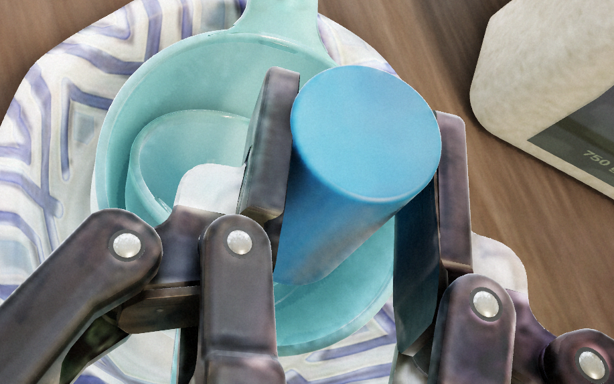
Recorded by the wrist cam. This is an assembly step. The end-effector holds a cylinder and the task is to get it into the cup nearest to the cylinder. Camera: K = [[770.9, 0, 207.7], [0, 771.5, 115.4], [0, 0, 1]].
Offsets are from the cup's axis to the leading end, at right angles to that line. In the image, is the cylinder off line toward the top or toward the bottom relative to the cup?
Toward the bottom
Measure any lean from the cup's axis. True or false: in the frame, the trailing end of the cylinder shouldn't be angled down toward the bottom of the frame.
False
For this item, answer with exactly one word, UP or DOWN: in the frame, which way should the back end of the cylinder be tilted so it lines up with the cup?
DOWN
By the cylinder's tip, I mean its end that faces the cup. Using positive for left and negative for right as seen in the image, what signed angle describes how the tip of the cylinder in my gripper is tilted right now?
-5°
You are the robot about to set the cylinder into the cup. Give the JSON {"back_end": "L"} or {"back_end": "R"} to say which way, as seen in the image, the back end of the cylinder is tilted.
{"back_end": "L"}
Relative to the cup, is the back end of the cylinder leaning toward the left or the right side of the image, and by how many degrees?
Toward the left side, 5 degrees
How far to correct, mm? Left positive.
5.4 mm
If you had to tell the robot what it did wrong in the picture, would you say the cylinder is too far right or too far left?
I'd say it's too far right.
